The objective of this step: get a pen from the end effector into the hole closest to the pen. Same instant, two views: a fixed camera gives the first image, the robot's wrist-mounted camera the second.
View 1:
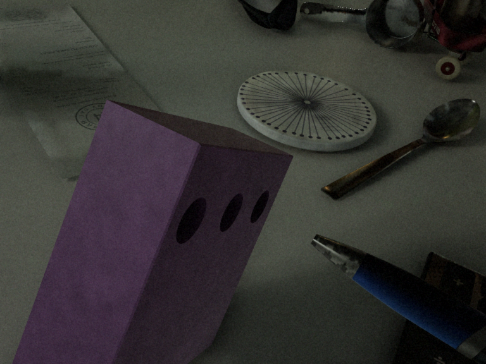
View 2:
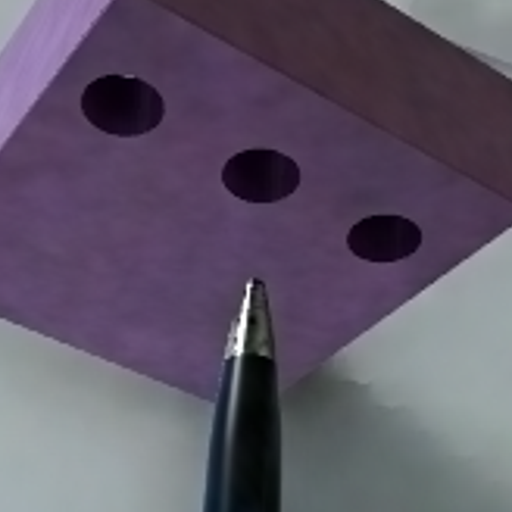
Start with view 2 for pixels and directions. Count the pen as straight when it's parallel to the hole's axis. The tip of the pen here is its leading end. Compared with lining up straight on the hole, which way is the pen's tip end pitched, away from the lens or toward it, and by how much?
Toward the lens, 5°

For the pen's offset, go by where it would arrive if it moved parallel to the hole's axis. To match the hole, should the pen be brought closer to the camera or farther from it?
Farther

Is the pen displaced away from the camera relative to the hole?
No

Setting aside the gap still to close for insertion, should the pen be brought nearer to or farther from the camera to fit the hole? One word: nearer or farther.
farther
